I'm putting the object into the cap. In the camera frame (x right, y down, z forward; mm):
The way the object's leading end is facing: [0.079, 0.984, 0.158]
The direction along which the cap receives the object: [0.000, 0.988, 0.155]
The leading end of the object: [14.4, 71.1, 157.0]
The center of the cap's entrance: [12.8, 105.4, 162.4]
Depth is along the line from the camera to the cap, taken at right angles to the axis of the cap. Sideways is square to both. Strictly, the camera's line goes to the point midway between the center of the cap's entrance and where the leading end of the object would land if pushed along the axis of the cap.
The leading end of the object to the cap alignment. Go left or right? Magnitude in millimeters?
1.6 mm left
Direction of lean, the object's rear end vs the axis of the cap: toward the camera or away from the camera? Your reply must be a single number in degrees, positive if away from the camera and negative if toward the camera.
-1
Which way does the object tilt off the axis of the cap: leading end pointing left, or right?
Right
